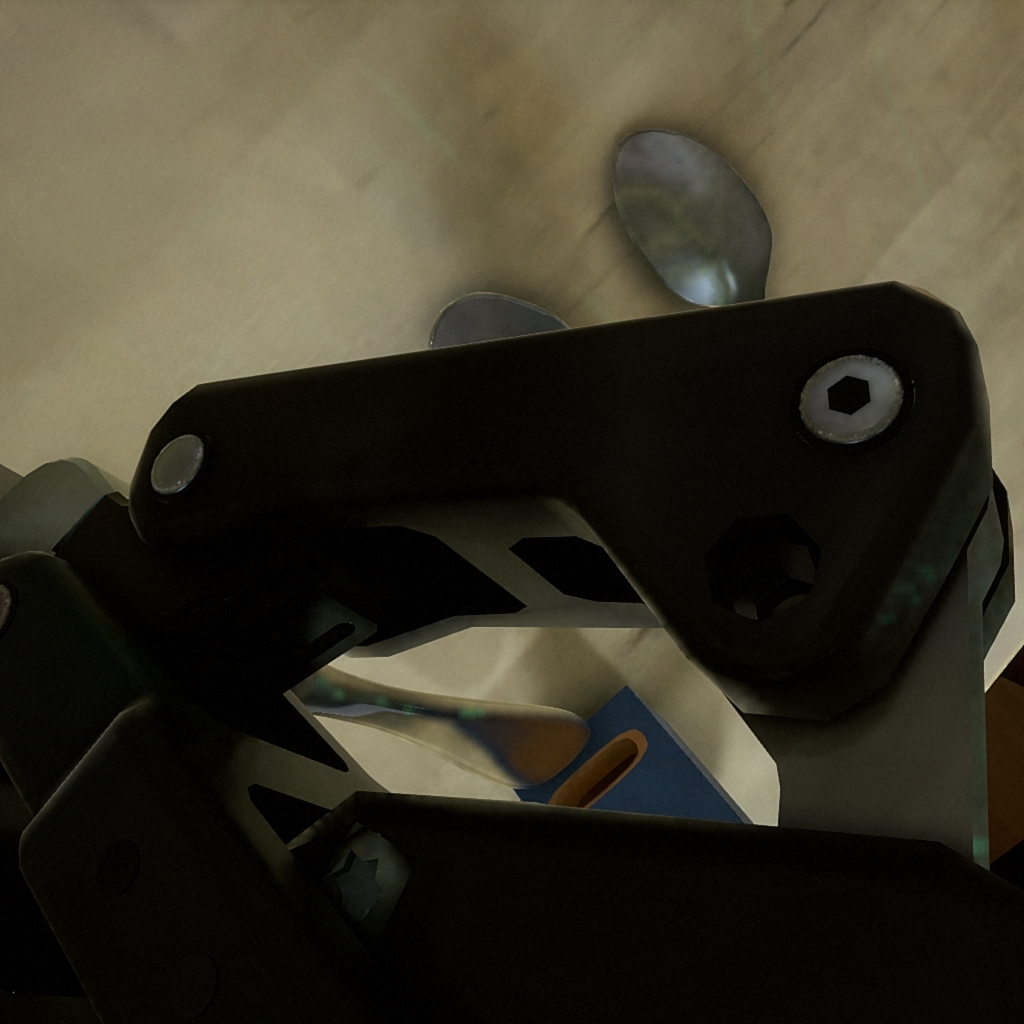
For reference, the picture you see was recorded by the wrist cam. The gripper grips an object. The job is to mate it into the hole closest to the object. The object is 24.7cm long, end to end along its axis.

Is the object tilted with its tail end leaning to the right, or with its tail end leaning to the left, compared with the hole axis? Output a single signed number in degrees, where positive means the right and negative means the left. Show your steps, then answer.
Leading end at (566, 756)
50 mm back along its center line: (475, 734)
If it were straight, that would be at (481, 700)
The difference has a component of 6.9 px to the left
At about 4.35 px/mm, that's 6.9 / 4.35 = 1.6 mm
Its tail end leans asin(1.6 / 50) = 2° that way, so its leading end points to the right
So: -2
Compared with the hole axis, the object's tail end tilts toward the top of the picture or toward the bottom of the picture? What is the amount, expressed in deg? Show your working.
Leading end at (566, 756)
50 mm back along its center line: (475, 734)
If it were straight, that would be at (481, 700)
The difference has a component of 32.4 px toward the bottom of the picture
At about 4.66 px/mm, that's 32.4 / 4.66 = 7.0 mm
Its tail end leans asin(7.0 / 50) = 8° that way, so its leading end points toward the top of the picture
So: 8 degrees down
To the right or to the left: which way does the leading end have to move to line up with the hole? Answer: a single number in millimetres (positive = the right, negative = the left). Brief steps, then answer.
Leading end at (566, 756), hole at (596, 776)
Gap along the axis ≈ 3.0 mm
Pushed straight in, it lands at (570, 759)
Its miss has a component of 25.8 px to the left
Scale that way ≈ 3.79 px/mm
Offset = 25.8 / 3.79 = 6.8 mm
So: +6.8
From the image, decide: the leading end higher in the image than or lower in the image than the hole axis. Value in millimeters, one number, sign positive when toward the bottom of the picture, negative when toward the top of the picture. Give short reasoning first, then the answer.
Leading end at (566, 756), hole at (596, 776)
Gap along the axis ≈ 3.0 mm
Pushed straight in, it lands at (570, 759)
Its miss has a component of 20.0 px toward the top of the picture
Scale that way ≈ 4.01 px/mm
Offset = 20.0 / 4.01 = 5.0 mm
So: -5.0
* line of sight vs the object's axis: 23 degrees
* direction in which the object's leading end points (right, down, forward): [0.42, 0.29, 0.86]
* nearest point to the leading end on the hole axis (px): (592, 773)
